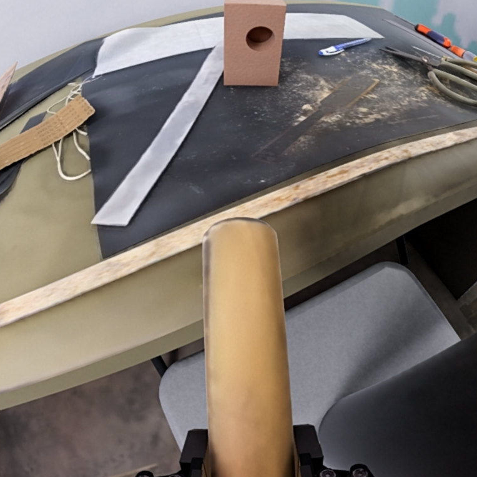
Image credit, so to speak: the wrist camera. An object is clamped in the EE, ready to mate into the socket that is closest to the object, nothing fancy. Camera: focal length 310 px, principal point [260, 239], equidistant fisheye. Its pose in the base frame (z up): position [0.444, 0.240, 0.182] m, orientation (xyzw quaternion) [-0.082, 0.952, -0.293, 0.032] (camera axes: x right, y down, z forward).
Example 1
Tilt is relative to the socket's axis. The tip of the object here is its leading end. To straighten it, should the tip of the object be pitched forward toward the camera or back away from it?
The tip should be pitched back away from the camera.

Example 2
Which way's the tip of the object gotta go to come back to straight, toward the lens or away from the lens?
Away

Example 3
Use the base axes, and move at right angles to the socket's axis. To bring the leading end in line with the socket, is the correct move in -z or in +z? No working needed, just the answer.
-z

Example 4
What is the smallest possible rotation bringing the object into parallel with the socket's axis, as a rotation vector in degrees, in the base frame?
[9, 2, 0]

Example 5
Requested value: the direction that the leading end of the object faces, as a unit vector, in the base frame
[0.23, -0.96, 0.16]

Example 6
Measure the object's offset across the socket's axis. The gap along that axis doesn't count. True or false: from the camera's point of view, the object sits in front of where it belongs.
True
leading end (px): [239, 230]
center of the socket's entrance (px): [260, 38]
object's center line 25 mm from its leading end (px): [241, 285]
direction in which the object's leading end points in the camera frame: [-0.06, -0.90, 0.43]
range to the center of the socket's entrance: 37.4 cm

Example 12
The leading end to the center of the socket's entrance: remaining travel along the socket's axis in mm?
Unclear at this size: roughly 256 to 294 mm. A closer look would settle it.
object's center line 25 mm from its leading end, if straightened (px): [241, 282]
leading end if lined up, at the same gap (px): [293, 241]
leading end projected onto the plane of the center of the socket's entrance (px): [238, 31]
